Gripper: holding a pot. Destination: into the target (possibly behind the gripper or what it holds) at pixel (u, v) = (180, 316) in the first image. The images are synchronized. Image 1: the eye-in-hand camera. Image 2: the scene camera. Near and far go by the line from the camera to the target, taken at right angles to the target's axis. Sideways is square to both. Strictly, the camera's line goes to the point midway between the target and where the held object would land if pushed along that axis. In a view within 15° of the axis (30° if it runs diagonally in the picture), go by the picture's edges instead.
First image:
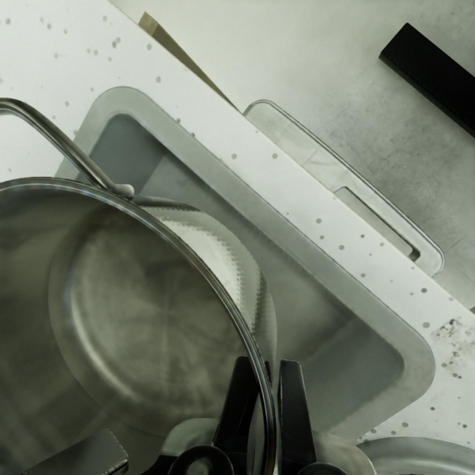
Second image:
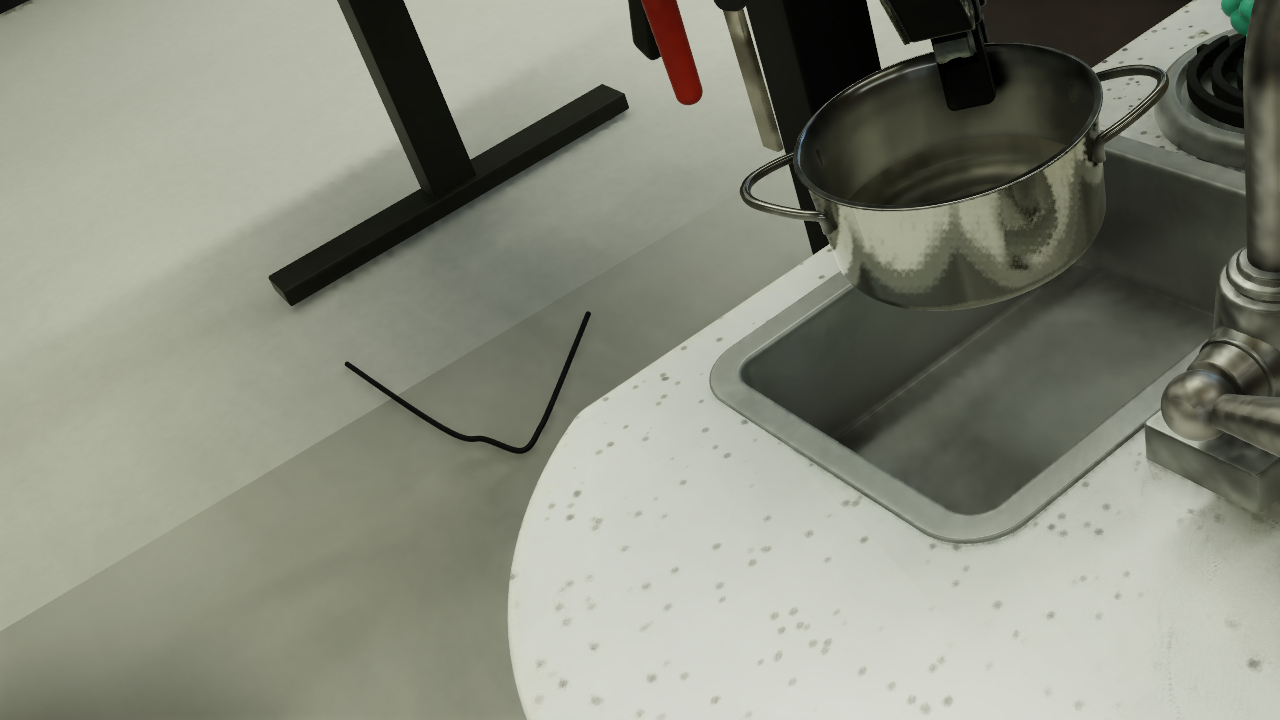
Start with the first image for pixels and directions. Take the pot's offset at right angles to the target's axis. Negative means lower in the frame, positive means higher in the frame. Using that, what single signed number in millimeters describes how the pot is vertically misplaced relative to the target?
+9 mm
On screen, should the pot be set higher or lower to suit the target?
lower
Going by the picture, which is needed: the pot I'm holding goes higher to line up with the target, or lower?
lower
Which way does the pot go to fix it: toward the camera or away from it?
Away from the camera, 20 mm.
